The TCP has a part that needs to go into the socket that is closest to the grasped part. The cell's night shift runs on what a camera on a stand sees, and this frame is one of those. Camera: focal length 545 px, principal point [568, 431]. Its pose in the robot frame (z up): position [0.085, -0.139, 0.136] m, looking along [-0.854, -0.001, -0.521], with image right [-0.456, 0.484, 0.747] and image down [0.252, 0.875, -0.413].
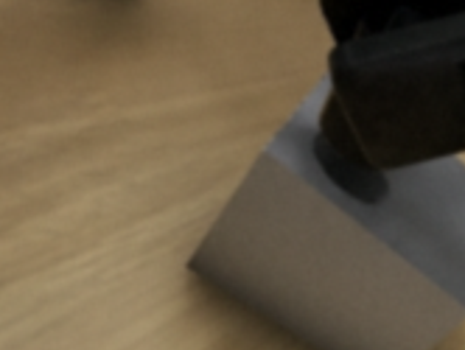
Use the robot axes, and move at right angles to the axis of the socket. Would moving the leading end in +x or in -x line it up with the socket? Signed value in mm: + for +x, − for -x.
-4.0
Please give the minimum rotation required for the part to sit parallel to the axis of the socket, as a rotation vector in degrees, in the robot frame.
[-3, -5, 0]
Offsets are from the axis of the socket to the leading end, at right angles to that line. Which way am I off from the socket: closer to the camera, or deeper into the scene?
Closer to the camera.
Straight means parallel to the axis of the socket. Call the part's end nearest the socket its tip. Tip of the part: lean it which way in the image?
Left
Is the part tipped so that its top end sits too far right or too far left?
left
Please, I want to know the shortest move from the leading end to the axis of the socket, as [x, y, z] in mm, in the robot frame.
[-4.0, 0.5, 0.0]
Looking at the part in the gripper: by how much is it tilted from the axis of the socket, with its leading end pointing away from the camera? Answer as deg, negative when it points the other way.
3
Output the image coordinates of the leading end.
[356, 141]
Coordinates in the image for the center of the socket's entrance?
[353, 169]
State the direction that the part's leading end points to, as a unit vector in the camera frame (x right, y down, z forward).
[-0.68, 0.43, 0.60]
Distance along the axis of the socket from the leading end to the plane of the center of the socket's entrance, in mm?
7.3 mm
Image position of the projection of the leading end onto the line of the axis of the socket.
[371, 147]
